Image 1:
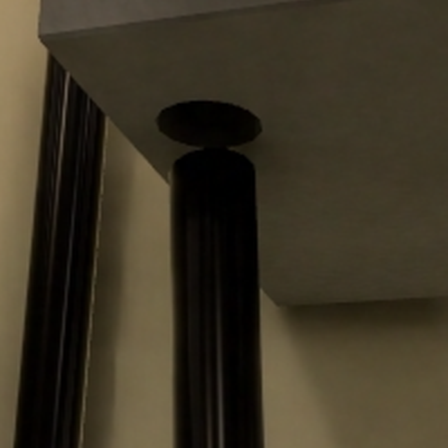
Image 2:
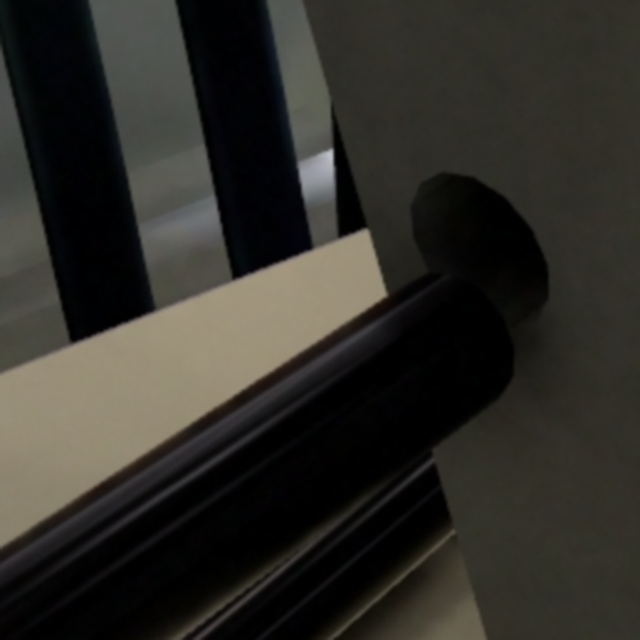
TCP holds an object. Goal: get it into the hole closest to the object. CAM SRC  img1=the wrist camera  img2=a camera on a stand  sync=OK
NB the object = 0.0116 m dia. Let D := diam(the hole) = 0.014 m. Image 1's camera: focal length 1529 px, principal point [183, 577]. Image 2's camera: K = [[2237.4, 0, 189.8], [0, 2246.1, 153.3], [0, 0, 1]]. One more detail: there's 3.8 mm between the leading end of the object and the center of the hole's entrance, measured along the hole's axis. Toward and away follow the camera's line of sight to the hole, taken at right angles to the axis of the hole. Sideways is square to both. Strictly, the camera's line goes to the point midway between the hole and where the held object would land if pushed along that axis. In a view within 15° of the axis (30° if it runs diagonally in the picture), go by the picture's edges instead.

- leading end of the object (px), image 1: [212, 174]
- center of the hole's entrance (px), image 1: [208, 125]
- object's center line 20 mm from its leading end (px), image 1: [215, 305]
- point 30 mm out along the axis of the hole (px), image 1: [194, 348]
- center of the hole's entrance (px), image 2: [478, 250]
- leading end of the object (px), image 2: [452, 340]
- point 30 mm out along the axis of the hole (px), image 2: [214, 456]
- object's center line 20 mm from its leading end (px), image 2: [301, 446]
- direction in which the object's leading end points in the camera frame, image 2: [0.63, -0.33, 0.70]
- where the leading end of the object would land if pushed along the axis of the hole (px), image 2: [482, 316]
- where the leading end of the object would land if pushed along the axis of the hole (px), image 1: [214, 147]

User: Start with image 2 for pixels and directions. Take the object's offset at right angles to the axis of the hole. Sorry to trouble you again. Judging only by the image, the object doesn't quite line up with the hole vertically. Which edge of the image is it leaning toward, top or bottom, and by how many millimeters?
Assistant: Bottom, 4.2 mm

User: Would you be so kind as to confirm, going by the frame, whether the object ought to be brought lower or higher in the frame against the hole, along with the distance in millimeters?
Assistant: Higher, 4.2 mm

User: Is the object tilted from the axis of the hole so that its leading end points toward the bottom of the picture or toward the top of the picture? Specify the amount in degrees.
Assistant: down, 3°

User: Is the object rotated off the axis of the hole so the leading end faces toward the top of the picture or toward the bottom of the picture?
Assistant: down

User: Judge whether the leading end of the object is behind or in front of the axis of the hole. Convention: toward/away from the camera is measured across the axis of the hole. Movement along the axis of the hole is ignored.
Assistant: behind

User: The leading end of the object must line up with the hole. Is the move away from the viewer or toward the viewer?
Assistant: toward

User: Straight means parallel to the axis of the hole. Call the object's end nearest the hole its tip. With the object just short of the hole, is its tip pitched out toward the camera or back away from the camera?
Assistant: Back away from the camera

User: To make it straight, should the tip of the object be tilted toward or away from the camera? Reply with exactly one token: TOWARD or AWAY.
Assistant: TOWARD

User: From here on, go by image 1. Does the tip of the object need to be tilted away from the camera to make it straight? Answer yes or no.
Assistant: no

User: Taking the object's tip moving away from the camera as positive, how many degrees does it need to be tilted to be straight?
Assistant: -12°
